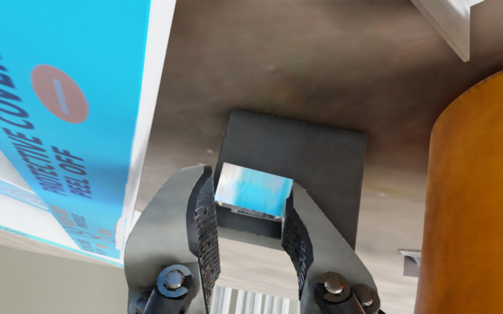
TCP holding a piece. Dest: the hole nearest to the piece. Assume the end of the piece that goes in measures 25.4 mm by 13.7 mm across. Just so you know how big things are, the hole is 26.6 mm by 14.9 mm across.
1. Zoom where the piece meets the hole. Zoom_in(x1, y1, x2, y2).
zoom_in(130, 70, 340, 280)
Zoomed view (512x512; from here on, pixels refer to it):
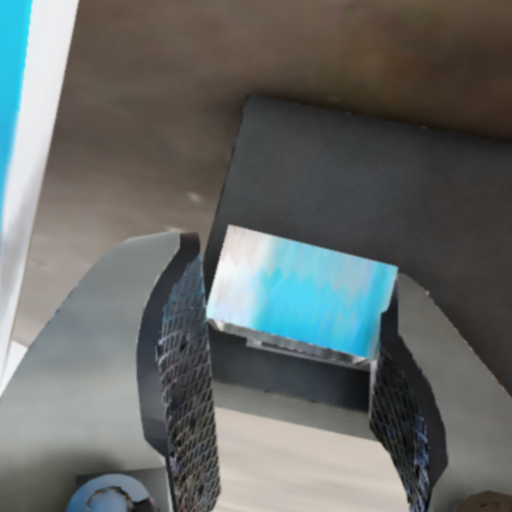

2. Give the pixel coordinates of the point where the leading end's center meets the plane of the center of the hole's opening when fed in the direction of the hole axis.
(296, 313)

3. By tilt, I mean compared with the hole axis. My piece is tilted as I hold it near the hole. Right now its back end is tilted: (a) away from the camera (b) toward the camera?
b

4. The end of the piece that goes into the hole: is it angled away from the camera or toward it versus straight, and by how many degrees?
Away from the camera, 12°

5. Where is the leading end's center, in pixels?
(296, 308)

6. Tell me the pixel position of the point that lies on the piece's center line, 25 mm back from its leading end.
(299, 292)

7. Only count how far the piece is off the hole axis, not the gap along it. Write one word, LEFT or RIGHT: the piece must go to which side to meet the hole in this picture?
RIGHT

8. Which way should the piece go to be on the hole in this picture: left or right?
right

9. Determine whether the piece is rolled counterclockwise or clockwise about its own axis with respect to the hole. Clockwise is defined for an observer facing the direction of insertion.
Clockwise

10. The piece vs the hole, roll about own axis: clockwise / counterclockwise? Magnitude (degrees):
Clockwise, 2°

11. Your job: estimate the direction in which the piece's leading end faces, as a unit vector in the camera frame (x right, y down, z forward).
[-0.01, 0.19, 0.98]

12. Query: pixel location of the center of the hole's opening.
(338, 318)

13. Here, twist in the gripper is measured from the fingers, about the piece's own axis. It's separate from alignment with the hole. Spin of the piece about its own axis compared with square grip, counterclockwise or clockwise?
Clockwise

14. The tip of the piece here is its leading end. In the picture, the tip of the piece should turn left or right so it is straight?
right

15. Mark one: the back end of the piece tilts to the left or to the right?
right
